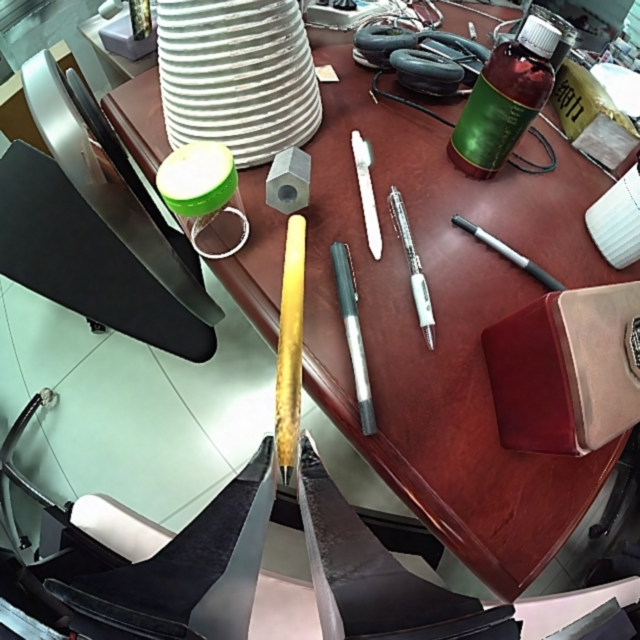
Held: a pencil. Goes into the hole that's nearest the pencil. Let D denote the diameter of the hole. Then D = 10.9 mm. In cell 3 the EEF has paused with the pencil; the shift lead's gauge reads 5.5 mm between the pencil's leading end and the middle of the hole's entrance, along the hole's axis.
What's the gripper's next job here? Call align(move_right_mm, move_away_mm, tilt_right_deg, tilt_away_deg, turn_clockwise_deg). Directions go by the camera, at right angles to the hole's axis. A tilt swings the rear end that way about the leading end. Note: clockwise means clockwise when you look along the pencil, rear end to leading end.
align(-7.4, -13.9, -1, -8, 0)
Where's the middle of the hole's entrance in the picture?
[287, 193]
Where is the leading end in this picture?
[297, 221]
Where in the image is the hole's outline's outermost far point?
[286, 202]
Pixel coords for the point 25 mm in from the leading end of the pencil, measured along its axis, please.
[295, 251]
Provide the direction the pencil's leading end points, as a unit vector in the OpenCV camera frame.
[-0.01, -0.81, 0.58]
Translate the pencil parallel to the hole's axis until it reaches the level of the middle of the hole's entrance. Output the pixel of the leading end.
[297, 217]
